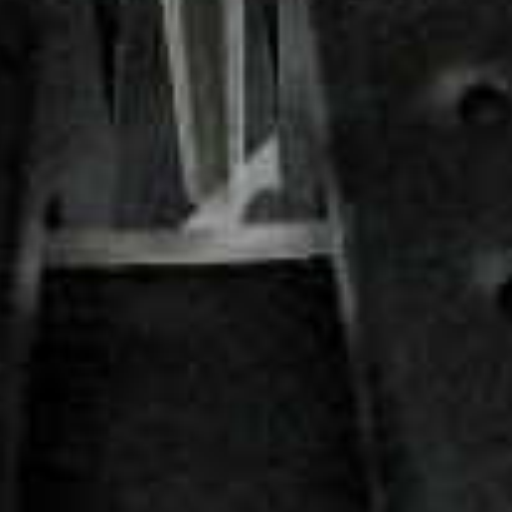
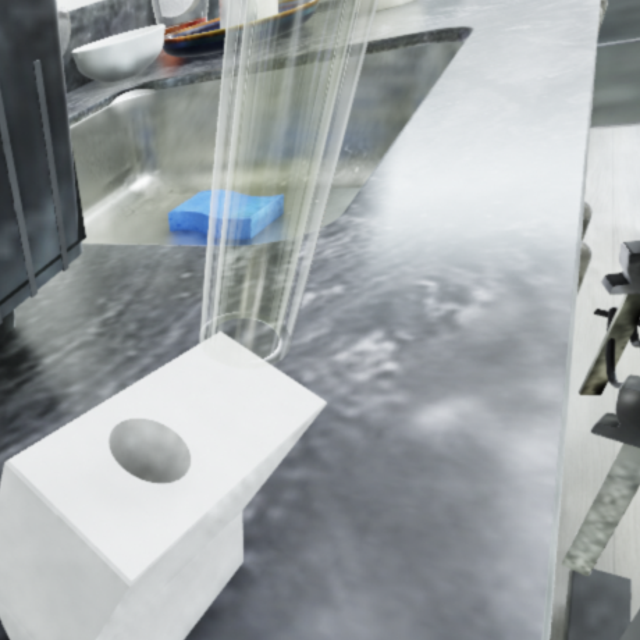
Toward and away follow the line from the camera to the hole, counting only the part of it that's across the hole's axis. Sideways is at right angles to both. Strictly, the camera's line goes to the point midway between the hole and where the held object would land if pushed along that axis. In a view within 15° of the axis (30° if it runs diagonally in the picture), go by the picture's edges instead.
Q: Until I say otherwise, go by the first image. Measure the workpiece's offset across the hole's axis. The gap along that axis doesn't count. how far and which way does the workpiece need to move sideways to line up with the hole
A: 4 mm right

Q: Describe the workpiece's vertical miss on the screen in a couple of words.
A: Too far up

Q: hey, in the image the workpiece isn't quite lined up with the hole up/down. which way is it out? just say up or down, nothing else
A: up

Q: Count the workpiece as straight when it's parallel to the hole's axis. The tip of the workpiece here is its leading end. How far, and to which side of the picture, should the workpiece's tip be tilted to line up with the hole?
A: 19° to the right

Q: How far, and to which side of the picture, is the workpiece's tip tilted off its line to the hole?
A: 19° to the left

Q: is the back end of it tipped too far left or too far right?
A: right
